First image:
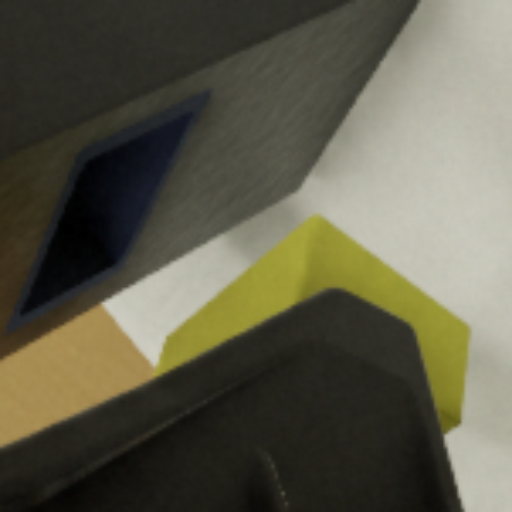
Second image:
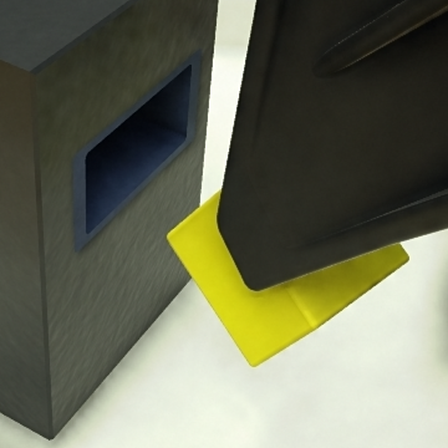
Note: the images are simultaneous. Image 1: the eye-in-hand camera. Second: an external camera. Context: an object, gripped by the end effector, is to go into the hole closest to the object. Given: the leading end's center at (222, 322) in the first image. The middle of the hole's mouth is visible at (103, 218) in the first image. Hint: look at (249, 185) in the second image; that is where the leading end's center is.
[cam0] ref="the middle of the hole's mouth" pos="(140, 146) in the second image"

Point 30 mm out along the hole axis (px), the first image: (267, 406)
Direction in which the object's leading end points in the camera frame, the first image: [-0.76, -0.51, -0.41]
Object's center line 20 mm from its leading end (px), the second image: (317, 286)
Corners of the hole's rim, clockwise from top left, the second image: (85, 155), (192, 62), (186, 139), (85, 236)
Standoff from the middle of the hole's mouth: 19.4 mm
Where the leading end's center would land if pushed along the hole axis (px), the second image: (149, 143)
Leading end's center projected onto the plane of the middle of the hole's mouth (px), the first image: (116, 201)
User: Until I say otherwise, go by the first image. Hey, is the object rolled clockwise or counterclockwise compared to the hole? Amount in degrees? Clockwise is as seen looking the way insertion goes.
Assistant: Clockwise, 10 deg
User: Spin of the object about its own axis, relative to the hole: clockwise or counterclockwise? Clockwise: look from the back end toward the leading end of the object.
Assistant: Clockwise
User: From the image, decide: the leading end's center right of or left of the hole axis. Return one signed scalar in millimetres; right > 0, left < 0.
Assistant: 2.5
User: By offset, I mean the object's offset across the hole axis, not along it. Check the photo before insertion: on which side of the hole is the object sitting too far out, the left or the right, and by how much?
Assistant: The right, 2.5 mm
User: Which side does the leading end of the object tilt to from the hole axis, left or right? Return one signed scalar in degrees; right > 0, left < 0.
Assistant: -14
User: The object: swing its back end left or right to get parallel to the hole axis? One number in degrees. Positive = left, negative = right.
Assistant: 14
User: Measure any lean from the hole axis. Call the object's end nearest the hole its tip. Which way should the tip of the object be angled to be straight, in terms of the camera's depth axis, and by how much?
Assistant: Away from the camera, 31°
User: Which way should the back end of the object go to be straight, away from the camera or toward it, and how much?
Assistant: Toward the camera, 31 degrees.
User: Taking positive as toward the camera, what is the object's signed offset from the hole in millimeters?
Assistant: +1.7 mm
